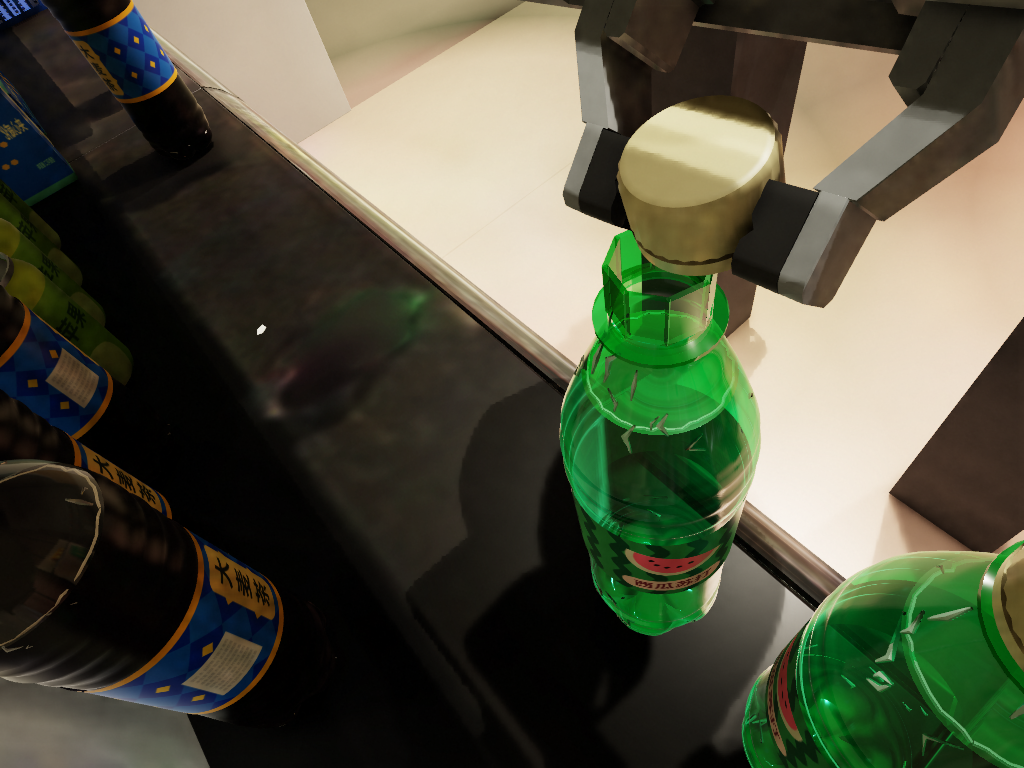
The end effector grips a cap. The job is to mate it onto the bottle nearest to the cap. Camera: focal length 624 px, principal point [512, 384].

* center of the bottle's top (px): [660, 258]
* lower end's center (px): [707, 216]
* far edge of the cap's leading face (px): [707, 163]
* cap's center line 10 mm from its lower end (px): [700, 182]
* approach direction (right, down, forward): [0.18, 0.55, 0.82]
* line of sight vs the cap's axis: 43 deg
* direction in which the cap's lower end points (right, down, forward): [0.38, 0.46, 0.80]
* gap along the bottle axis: 7.4 mm
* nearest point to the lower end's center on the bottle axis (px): [661, 233]
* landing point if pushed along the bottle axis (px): [704, 242]
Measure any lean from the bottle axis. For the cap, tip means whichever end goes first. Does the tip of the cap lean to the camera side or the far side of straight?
It leans to the far side, by 6°.
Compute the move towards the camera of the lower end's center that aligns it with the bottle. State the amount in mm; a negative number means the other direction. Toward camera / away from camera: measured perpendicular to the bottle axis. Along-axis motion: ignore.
4.9
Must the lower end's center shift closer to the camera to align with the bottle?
yes
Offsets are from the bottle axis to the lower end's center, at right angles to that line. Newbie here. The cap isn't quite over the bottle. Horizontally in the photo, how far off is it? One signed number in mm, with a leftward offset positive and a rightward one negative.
-9.1 mm
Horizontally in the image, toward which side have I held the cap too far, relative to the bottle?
The right.
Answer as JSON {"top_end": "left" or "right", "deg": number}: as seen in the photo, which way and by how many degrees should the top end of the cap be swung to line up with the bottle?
{"top_end": "right", "deg": 11}
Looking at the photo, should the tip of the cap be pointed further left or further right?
It should be pointed further left.
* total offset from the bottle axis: 10.3 mm
